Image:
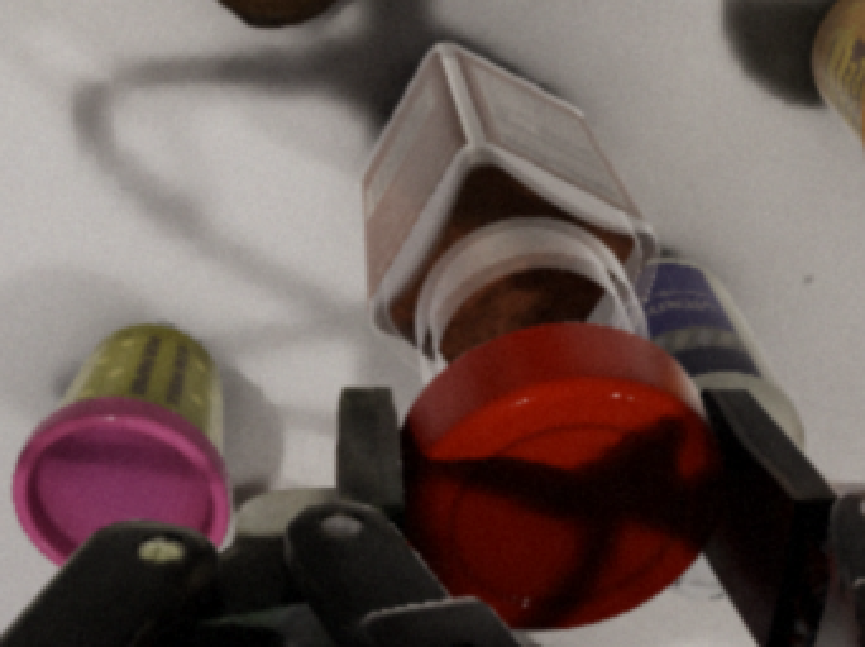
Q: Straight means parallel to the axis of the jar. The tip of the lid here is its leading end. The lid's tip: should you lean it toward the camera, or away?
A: away
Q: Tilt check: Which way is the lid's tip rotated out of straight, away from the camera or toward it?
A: The tip is rotated 4° toward the camera.
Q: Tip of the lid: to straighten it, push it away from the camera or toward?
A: Away
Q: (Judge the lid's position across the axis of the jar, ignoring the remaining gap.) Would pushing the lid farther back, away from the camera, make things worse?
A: No
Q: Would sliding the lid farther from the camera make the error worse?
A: No
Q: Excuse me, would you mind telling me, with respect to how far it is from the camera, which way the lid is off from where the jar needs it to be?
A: Too near the camera
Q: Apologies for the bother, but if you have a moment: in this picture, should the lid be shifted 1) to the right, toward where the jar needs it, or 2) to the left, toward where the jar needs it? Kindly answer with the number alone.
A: 1
